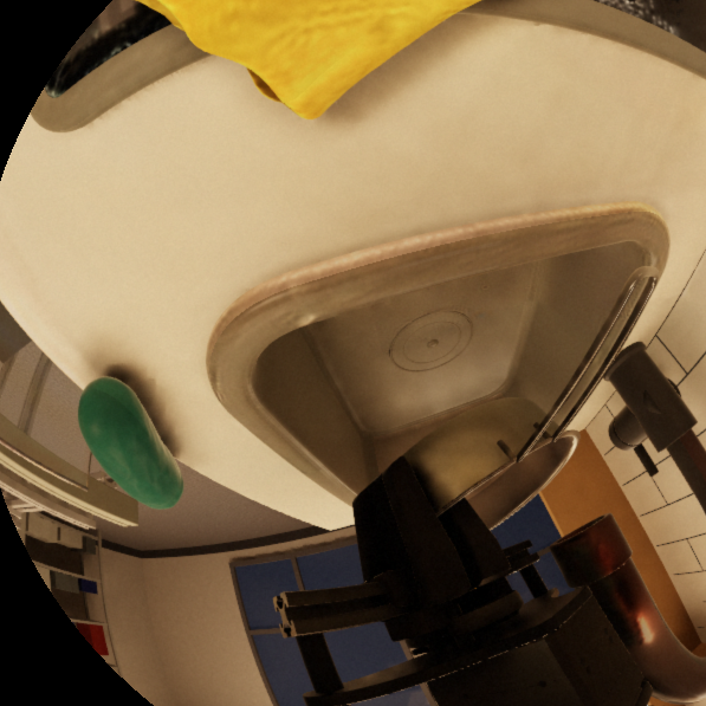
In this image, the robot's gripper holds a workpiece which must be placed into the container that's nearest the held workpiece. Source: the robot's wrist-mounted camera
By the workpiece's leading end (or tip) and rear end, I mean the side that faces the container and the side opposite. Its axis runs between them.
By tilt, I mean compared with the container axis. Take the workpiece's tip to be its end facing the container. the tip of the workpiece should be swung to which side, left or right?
right

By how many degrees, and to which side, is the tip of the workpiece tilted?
11° to the left

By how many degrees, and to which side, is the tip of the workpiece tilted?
11° to the left

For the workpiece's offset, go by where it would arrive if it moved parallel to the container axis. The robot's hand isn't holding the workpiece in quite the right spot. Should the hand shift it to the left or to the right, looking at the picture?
It should shift it to the right.

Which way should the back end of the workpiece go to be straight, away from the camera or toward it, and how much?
Away from the camera, 5 degrees.

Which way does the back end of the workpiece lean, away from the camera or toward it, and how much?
Toward the camera, 5 degrees.

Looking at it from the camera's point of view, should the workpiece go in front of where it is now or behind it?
behind

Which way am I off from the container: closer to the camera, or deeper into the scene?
Closer to the camera.
